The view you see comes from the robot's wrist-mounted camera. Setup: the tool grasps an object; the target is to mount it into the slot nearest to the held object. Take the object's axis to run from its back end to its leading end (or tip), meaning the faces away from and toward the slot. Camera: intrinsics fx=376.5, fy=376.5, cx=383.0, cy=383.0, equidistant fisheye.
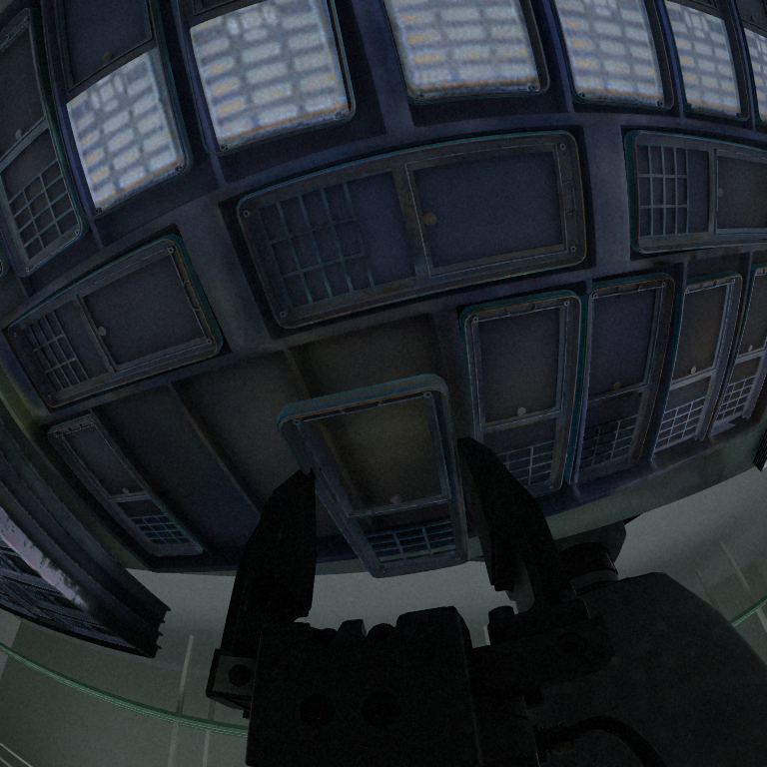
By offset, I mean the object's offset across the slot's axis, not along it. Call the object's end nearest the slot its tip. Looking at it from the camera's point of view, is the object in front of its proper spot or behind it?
front
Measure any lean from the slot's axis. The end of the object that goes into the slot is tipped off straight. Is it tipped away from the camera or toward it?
toward
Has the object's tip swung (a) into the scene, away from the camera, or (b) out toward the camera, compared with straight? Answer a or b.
b
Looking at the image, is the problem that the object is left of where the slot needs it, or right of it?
It's left of it.
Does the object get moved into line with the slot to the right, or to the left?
right
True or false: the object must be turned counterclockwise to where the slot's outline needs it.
True
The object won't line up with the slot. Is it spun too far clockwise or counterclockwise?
It's spun 1.8° too far clockwise.
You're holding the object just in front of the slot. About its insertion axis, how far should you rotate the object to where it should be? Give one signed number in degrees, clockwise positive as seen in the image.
-1.8°
